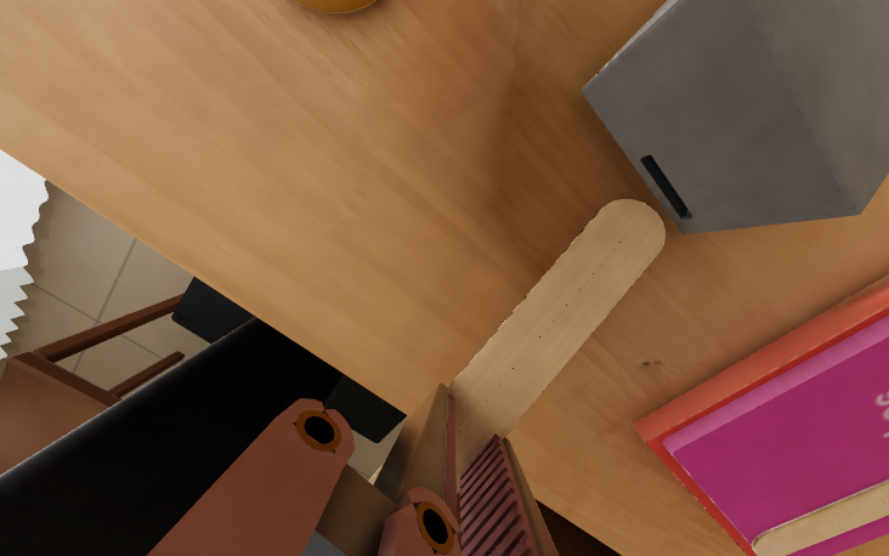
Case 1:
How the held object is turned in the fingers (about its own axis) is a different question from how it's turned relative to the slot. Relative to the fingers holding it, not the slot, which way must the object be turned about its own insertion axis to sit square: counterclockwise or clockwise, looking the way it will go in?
Clockwise
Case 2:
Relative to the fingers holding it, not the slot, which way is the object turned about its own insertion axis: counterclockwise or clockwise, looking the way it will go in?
Counterclockwise
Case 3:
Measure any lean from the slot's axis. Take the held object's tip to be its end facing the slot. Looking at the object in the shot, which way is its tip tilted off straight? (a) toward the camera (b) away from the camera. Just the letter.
a
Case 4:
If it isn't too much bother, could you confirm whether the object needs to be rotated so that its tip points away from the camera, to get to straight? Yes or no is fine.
Yes
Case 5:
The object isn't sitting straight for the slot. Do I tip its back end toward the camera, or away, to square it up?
Toward
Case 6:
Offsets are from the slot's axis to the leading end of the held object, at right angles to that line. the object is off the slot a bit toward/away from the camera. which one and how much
away, 7.6 mm
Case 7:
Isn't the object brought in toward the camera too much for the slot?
No
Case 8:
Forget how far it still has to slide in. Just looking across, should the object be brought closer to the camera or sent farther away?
closer
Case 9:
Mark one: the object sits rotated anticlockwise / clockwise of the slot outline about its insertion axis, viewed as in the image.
anticlockwise
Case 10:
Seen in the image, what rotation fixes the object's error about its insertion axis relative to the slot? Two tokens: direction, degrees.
clockwise 22
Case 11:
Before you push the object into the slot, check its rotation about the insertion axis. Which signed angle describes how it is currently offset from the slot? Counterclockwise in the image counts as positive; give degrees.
+22°
